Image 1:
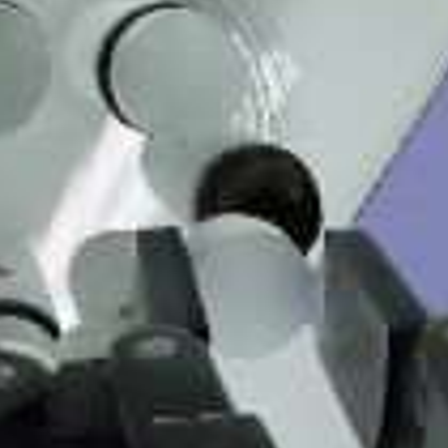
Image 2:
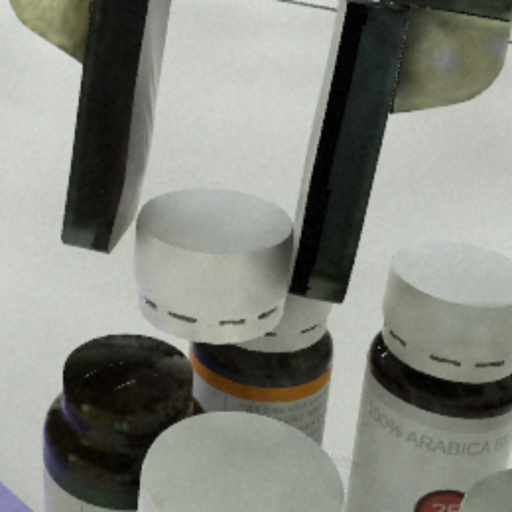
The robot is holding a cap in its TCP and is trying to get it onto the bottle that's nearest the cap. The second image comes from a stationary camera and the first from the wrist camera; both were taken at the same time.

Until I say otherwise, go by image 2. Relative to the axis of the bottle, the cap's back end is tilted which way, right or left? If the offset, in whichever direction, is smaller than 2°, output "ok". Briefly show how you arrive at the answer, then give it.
Leading end at x=209, y=303
10 mm back along its center line: x=213, y=240
If it were straight, that would be at x=213, y=240
The difference has a component of 0.3 px left
At about 7.31 px/mm, that's 0.3 / 7.31 = 0.0 mm
Its back end leans asin(0.0 / 10) = 0° that way
=> ok
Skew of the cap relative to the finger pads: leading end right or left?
Right
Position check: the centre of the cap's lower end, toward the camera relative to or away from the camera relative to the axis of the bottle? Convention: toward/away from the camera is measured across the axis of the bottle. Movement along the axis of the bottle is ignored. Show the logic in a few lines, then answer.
Image 2: leading end at x=209, y=303, bottle at x=128, y=370
Image 1: leading end at x=228, y=274, bottle at x=273, y=219
Let g be the gap along the axis, d the offset away from image 2's camera, and s the offset to the right in image 2
s ≈ 10.9 mm
In image 2 it looks 9.5 mm out along the axis: 0.81 g + 0.58 d - 0.03 s = 9.5
In image 1 it looks 11.8 mm across the axis (down is positive): 0.72 d + 0.69 s = 11.8
Solving: g = 7.9 mm, d = 5.9 mm
=> Away
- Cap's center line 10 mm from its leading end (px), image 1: x=244, y=291
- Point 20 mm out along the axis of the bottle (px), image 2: x=132, y=242
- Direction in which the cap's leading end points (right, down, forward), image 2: [-0.02, 0.93, 0.36]
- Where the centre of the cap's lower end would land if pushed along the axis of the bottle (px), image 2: x=206, y=351
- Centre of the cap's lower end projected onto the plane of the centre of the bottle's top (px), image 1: x=217, y=263
